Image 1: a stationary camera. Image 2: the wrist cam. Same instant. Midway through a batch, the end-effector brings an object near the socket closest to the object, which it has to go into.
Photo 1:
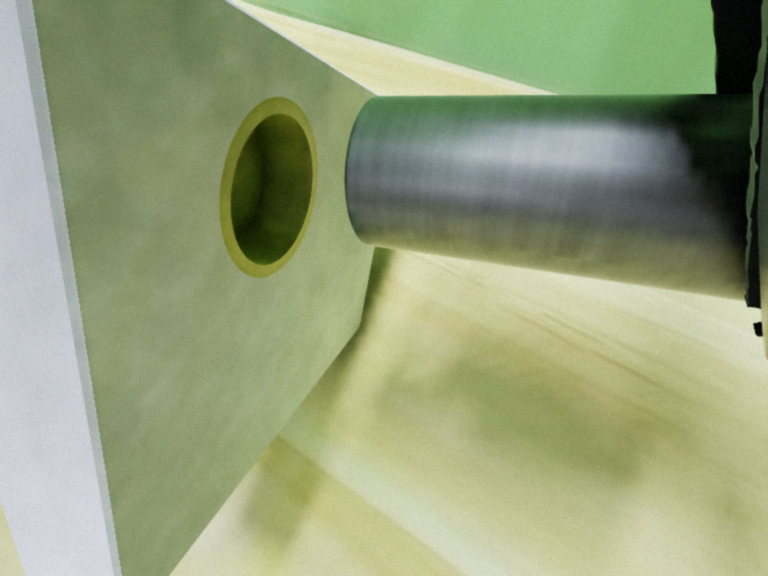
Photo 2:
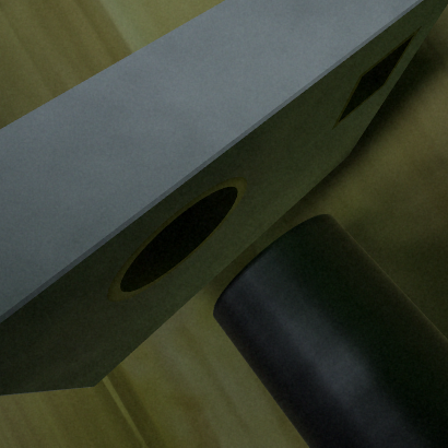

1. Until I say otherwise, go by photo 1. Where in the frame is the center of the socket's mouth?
[278, 194]
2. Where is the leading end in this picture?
[375, 175]
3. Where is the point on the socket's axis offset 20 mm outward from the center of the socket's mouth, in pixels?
[362, 215]
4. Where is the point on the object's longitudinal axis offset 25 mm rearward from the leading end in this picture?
[487, 183]
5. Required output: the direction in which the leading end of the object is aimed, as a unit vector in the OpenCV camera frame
[-0.93, -0.18, 0.33]
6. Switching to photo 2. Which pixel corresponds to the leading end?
[274, 265]
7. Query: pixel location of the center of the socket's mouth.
[183, 239]
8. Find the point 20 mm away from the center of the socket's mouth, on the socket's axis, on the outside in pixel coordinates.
[244, 304]
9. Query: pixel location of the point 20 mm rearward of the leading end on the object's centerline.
[338, 342]
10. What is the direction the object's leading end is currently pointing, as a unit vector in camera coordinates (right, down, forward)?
[-0.64, -0.70, 0.32]
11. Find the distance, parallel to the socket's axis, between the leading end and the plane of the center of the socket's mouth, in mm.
19 mm
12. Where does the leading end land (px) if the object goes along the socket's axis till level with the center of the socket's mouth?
[214, 202]
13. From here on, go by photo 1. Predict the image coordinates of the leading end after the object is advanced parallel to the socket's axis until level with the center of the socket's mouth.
[301, 158]
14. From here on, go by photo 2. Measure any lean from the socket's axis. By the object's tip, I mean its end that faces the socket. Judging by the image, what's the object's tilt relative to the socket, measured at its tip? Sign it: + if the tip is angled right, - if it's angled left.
5°
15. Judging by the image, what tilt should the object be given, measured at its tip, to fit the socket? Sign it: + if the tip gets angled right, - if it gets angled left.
-5°
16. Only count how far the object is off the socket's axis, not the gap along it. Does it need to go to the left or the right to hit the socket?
left
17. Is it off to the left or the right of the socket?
right
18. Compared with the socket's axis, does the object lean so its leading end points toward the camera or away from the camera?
Away
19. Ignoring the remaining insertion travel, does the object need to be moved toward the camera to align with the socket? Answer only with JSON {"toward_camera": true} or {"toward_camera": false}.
{"toward_camera": false}
